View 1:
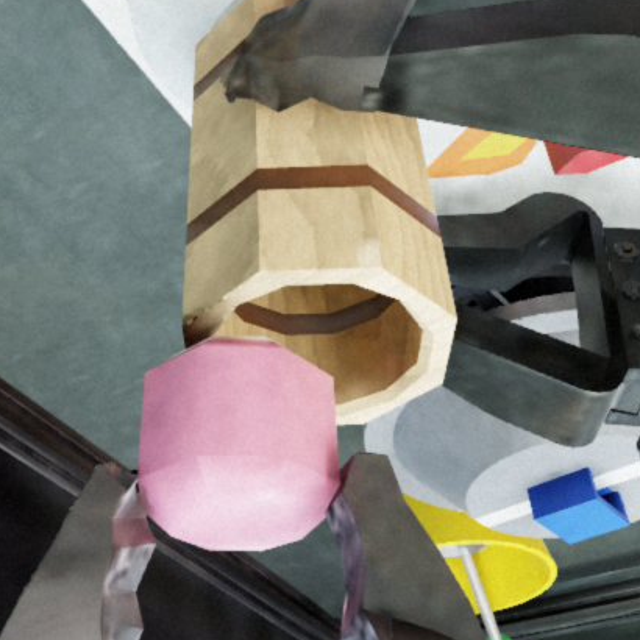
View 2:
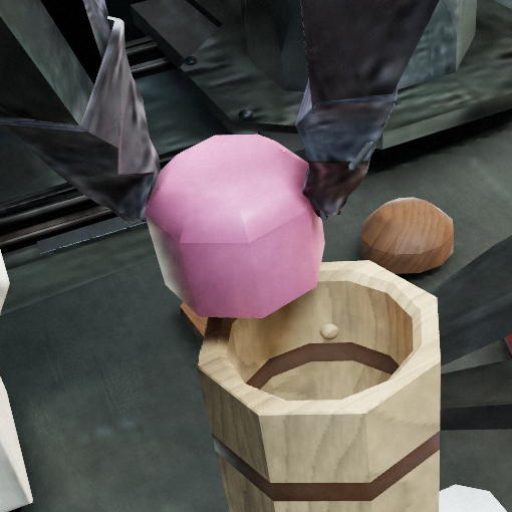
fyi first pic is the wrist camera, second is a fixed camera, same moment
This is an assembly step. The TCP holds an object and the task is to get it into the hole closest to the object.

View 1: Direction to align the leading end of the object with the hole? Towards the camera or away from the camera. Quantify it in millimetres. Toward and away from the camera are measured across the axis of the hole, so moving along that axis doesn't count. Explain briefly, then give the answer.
View 1: leading end at x=237, y=367, hole at x=316, y=357
View 2: leading end at x=249, y=282, hole at x=318, y=331
Let g be the gap along the axis, d the offset away from view 1's camera, and s the offset to the right in view 1
s ≈ -12.3 mm
In view 1 it looks 0.7 mm out along the axis: 0.81 g + 0.59 d + 0.03 s = 0.7
In view 2 it looks 10.0 mm out along the axis: 0.78 g - 0.62 d - 0.07 s = 10.0
Solving: g = 6.3 mm, d = -6.8 mm
Final answer: Away, 6.8 mm
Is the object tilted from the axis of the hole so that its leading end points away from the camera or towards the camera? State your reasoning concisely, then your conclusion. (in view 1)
If it were straight, the object would be seen about 54° from end-on
It's seen about 60° from end-on
Its rear end leans 60 - 54 = 6° away from the camera, so its leading end points towards the camera
Final answer: Towards
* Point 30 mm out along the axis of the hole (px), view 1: x=330, y=532
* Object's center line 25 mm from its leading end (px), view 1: x=237, y=528
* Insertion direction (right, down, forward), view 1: [0.01, -0.75, 0.66]
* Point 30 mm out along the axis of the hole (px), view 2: x=303, y=182
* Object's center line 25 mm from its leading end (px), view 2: x=225, y=166
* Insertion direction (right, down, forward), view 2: [0.11, 0.74, 0.67]
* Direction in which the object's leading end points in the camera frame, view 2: [0.13, 0.66, 0.74]
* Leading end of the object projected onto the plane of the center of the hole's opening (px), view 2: x=253, y=310
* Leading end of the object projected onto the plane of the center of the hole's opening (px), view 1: x=237, y=334
